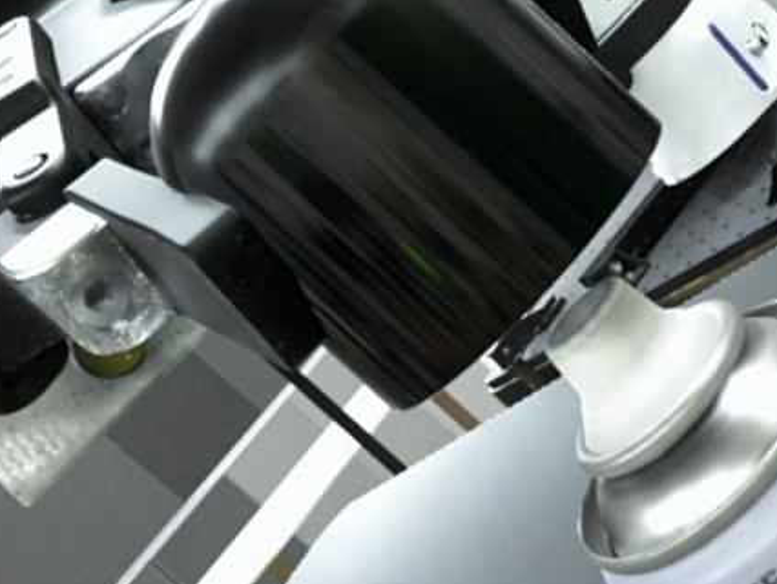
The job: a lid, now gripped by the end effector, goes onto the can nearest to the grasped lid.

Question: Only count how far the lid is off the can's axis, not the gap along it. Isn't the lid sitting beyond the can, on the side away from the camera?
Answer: No

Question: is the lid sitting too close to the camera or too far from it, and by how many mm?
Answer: too close to the camera, 4.7 mm
